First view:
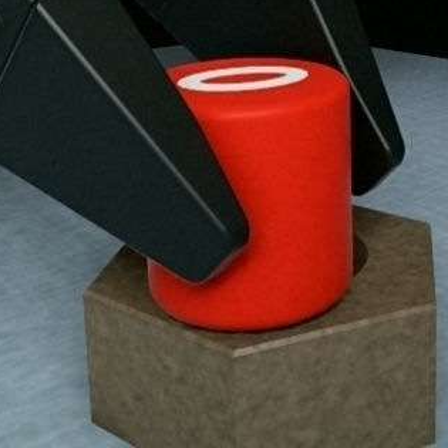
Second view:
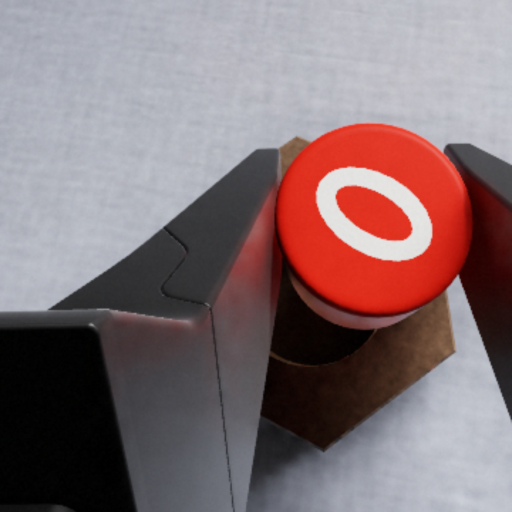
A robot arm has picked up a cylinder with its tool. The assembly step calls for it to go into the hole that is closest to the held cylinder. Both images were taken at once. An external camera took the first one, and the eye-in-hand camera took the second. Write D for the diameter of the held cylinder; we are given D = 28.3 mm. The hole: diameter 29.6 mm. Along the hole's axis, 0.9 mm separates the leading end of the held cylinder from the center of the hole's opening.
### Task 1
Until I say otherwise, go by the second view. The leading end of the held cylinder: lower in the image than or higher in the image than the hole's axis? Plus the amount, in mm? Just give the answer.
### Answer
5.4 mm higher
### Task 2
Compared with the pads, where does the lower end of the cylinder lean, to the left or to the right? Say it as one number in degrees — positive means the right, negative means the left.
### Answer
0.7
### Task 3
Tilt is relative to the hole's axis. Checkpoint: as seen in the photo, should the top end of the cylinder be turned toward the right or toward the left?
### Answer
left
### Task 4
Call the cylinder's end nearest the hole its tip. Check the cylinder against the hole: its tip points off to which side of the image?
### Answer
Left
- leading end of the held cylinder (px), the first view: (252, 279)
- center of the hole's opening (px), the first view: (272, 253)
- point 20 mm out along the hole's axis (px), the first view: (268, 127)
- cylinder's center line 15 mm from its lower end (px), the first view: (247, 179)
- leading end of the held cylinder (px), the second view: (361, 249)
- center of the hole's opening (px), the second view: (309, 280)
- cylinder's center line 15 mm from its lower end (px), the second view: (366, 233)
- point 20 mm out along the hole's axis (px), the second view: (303, 265)
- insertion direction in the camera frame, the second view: [0.07, 0.34, 0.94]
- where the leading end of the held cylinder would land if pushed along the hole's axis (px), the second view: (361, 250)
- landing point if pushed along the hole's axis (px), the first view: (252, 285)
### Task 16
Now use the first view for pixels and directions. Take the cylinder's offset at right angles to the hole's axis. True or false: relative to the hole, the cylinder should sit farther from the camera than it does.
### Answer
True
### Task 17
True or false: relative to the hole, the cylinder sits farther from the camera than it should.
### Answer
False
